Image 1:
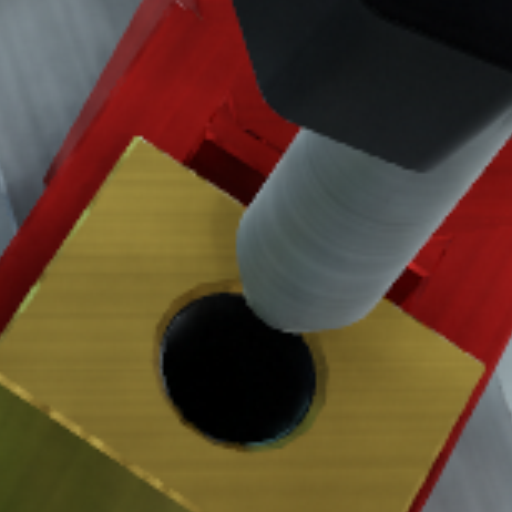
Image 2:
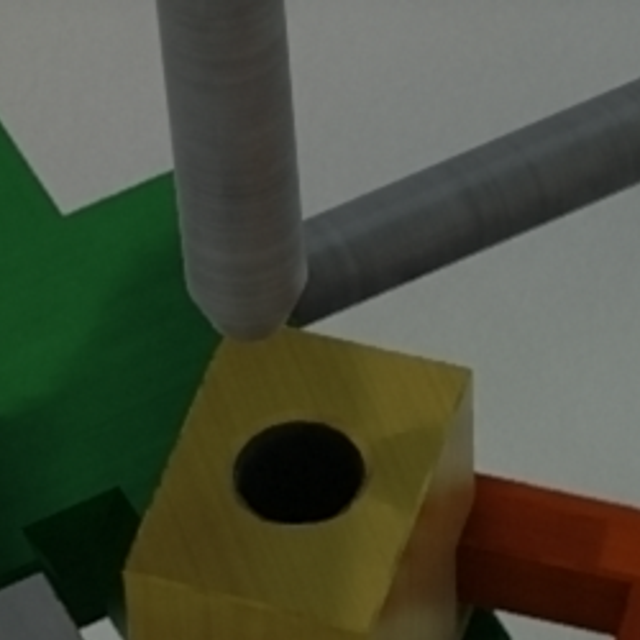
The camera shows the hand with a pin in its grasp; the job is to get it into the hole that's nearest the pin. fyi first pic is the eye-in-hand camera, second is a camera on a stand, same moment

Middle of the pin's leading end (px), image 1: [288, 287]
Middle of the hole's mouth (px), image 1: [240, 366]
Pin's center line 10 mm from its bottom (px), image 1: [349, 204]
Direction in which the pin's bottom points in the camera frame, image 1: [-0.27, 0.53, 0.80]
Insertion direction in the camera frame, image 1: [-0.28, 0.55, 0.78]
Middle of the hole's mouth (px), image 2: [298, 468]
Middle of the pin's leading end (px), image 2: [250, 315]
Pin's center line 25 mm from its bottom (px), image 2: [225, 57]
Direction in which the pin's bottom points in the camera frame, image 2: [0.06, 0.56, 0.82]
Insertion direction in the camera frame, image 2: [0.04, 0.55, 0.83]
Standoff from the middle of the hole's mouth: 14.8 mm
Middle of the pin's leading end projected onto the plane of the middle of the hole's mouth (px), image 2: [257, 451]
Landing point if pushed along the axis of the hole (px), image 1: [203, 403]

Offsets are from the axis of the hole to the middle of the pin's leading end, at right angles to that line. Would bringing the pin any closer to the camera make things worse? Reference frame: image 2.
No

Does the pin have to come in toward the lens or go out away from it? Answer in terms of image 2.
in

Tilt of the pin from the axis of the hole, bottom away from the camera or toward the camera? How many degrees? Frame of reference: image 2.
Toward, 1 degree

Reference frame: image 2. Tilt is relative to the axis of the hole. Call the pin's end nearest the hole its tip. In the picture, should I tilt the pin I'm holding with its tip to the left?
Yes

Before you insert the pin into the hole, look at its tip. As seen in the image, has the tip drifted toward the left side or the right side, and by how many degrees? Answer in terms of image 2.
The right side, 2 degrees
